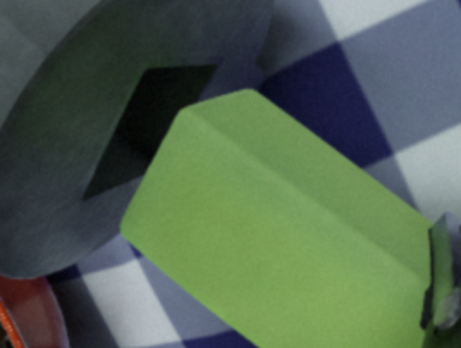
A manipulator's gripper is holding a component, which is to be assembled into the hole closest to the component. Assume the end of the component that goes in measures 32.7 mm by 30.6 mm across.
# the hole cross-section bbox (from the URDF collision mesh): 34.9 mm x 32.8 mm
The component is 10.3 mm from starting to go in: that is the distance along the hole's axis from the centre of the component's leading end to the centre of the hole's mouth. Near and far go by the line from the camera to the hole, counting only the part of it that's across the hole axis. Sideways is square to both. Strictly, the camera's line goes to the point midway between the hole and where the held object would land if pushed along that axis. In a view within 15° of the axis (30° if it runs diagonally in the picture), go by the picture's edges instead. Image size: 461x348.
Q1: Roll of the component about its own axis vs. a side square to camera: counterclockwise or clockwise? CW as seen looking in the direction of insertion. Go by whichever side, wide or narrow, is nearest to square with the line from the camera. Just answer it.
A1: counterclockwise
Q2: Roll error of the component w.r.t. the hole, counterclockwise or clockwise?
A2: counterclockwise
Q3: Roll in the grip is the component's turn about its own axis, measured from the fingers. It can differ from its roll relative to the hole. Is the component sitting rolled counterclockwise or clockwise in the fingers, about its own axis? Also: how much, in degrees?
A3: counterclockwise, 1°
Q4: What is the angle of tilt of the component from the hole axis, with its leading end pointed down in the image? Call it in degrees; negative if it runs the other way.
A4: 0
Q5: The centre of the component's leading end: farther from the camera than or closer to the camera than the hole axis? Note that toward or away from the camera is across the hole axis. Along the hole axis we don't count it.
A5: closer
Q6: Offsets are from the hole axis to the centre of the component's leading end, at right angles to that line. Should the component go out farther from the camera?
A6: Yes
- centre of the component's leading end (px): (181, 150)
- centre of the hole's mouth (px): (152, 128)
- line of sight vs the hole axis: 69°
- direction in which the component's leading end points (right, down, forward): [-0.78, -0.57, 0.26]
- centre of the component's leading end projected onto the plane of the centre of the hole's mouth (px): (146, 121)
